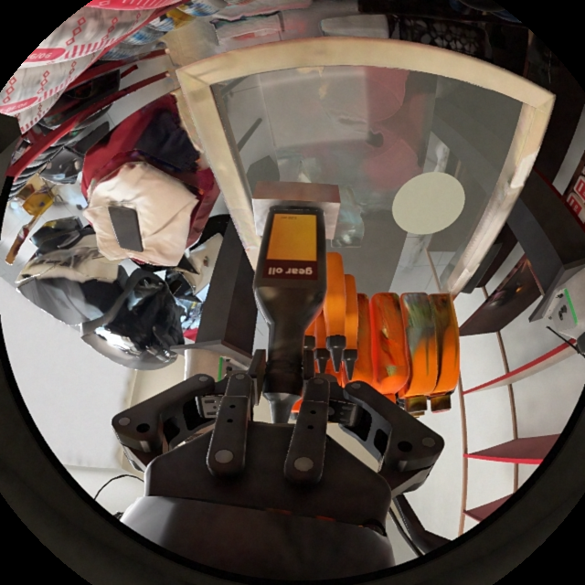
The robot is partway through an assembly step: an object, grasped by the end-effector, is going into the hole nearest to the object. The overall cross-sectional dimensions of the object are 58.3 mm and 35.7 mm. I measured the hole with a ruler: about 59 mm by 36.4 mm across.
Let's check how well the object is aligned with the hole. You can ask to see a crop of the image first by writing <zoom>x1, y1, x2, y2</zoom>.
<zoom>150, 100, 480, 430</zoom>
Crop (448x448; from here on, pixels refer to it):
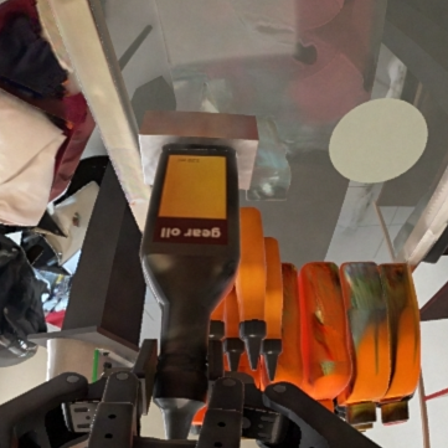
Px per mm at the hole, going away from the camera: 1.0
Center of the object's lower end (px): (198, 165)

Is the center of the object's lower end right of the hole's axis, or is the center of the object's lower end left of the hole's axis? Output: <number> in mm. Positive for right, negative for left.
0.2

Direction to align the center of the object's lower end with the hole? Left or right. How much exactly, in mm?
Left, 0.2 mm
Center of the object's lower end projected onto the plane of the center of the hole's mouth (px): (198, 162)

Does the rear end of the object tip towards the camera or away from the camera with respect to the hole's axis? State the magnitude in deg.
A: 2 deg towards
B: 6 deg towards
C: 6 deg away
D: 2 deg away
A

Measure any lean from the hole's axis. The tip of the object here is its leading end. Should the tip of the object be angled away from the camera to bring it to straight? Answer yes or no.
no

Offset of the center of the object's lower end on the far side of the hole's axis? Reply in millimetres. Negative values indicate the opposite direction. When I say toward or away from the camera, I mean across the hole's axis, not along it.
-0.2

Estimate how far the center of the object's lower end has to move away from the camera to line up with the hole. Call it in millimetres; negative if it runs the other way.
0.2
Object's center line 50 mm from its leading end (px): (194, 213)
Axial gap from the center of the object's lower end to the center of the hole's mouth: 3.5 mm
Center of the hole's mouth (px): (198, 162)
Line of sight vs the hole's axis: 41 deg
